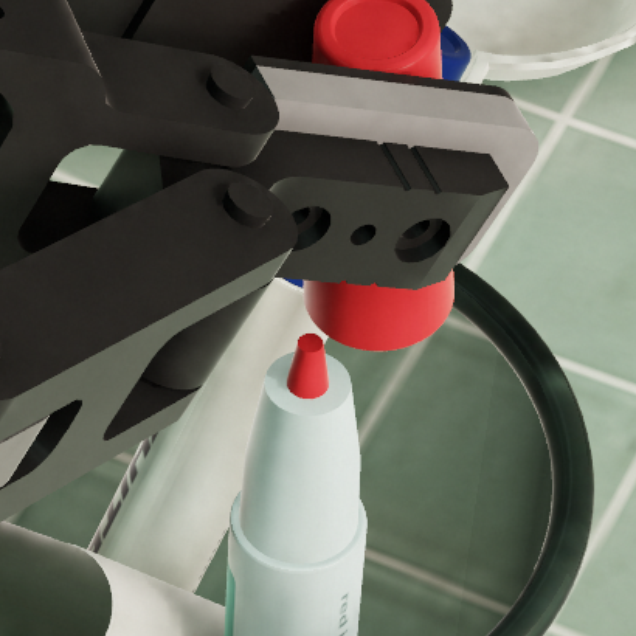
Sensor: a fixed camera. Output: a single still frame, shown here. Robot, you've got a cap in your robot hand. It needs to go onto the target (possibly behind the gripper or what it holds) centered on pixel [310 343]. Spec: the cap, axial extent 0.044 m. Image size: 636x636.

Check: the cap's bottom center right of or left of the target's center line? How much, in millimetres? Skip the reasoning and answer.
right, 7.3 mm

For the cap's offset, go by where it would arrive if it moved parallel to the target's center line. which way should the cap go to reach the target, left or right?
left

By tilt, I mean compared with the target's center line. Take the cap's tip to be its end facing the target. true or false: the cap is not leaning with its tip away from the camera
false

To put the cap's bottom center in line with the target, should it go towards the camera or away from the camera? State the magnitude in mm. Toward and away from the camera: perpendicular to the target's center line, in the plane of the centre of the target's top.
towards, 3.7 mm

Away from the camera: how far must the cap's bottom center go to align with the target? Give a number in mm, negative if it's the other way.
-3.7

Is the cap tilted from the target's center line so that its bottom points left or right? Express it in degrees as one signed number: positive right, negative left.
+3.5
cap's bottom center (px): (378, 294)
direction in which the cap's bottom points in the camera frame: [0.04, 0.64, 0.77]
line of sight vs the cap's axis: 40.3 degrees

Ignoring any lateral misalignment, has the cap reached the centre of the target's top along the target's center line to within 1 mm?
no
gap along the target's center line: 5.1 mm
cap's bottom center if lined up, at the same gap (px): (312, 313)
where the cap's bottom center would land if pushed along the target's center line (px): (376, 323)
